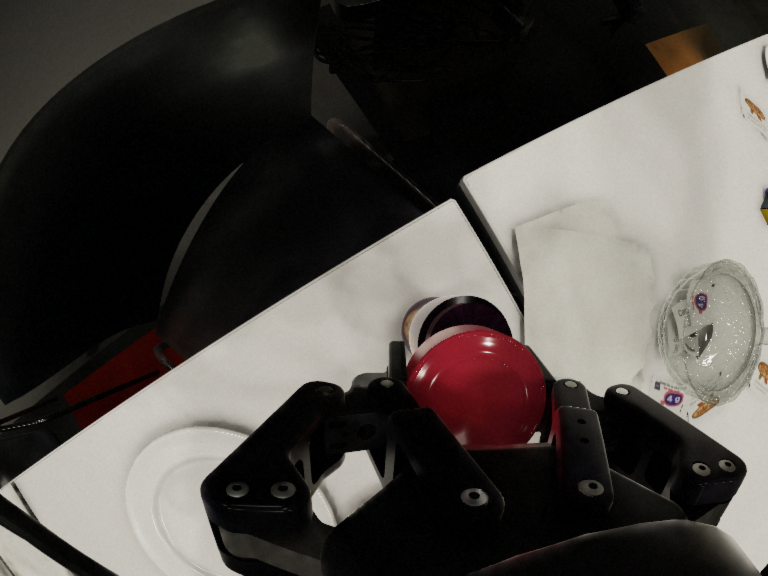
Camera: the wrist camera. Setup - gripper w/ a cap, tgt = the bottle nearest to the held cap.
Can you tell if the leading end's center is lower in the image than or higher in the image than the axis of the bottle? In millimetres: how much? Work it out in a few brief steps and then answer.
Leading end at (466, 388), bottle at (472, 347)
Gap along the axis ≈ 35.3 mm
Pushed straight on, it lands at (447, 372)
Its miss has a component of 24.2 px toward the bottom of the picture
Scale that way ≈ 2.09 px/mm
Offset = 24.2 / 2.09 = 11.6 mm
Final answer: Lower, 11.6 mm
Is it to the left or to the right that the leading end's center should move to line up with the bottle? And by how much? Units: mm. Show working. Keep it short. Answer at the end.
Leading end at (466, 388), bottle at (472, 347)
Gap along the axis ≈ 35.3 mm
Pushed straight on, it lands at (447, 372)
Its miss has a component of 24.2 px to the left
Scale that way ≈ 2.05 px/mm
Offset = 24.2 / 2.05 = 11.8 mm
Final answer: Right, 11.8 mm
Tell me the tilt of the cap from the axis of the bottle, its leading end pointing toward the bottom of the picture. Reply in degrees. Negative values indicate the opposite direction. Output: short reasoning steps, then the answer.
Leading end at (466, 388)
20 mm back along its center line: (477, 403)
If it were straight, that would be at (480, 401)
The difference has a component of 1.7 px toward the bottom of the picture
At about 2.84 px/mm, that's 1.7 / 2.84 = 0.6 mm
Its tail end leans asin(0.6 / 20) = 2° that way, so its leading end points toward the top of the picture
Final answer: -2
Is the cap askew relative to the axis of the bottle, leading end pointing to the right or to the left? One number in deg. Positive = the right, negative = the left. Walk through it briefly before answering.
Leading end at (466, 388)
20 mm back along its center line: (477, 403)
If it were straight, that would be at (480, 401)
The difference has a component of 3.8 px to the left
At about 2.83 px/mm, that's 3.8 / 2.83 = 1.3 mm
Its tail end leans asin(1.3 / 20) = 4° that way, so its leading end points to the right
Final answer: 4
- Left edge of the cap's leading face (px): (401, 389)
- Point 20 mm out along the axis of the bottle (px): (484, 352)
